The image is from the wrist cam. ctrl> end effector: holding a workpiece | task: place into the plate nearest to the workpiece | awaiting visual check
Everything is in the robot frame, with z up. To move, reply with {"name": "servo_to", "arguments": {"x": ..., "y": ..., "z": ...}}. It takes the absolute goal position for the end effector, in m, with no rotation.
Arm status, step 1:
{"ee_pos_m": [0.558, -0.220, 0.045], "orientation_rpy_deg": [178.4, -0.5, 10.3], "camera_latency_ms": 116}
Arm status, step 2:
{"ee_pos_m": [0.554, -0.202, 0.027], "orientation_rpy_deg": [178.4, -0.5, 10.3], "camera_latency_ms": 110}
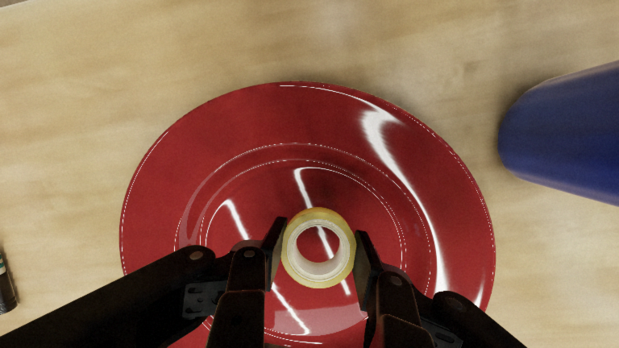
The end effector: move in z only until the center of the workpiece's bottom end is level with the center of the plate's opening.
{"name": "servo_to", "arguments": {"x": 0.554, "y": -0.202, "z": 0.021}}
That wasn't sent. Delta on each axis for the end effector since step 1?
[-0.004, 0.018, -0.018]
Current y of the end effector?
-0.202 m
